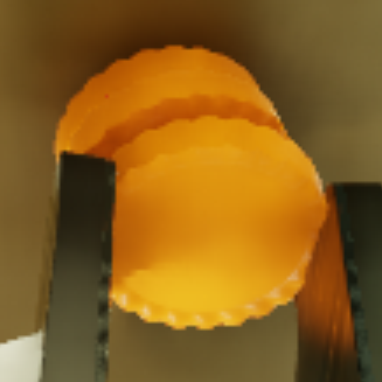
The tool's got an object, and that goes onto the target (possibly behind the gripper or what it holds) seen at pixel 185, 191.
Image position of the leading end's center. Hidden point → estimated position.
(204, 209)
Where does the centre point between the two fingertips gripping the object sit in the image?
(208, 205)
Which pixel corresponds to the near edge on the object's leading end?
(172, 119)
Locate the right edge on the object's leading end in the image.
(319, 179)
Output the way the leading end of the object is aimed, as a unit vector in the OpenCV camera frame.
[-0.09, -0.54, 0.84]
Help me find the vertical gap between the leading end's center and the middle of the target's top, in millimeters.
3.6
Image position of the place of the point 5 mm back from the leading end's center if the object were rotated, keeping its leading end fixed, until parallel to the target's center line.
(214, 235)
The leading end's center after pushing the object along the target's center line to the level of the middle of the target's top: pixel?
(198, 192)
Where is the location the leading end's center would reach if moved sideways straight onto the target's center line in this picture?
(192, 208)
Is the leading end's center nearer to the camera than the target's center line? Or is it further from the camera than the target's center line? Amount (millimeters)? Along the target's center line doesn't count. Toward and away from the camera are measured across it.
1.1 mm further
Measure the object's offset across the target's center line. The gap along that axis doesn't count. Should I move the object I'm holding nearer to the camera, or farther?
I should move it nearer.
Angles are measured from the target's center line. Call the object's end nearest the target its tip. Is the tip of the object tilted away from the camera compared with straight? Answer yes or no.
yes
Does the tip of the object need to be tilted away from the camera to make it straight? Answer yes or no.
no
